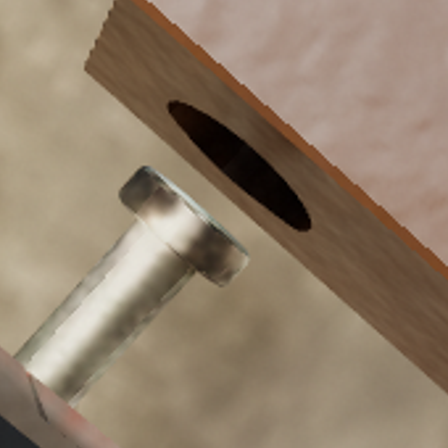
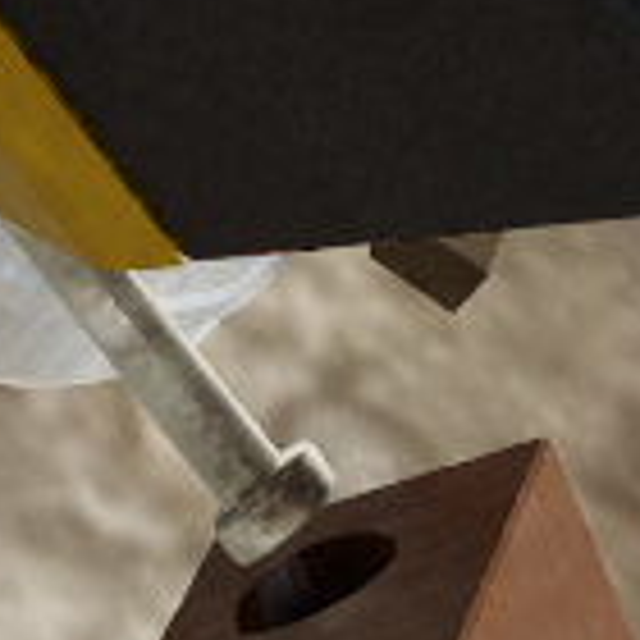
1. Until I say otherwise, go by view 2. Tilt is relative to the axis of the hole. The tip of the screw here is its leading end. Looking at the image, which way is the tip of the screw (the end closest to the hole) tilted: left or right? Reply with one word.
right
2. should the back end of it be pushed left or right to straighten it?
right
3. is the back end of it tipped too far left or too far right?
left
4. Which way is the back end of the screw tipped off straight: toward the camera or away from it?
The back end is tipped away from the camera.
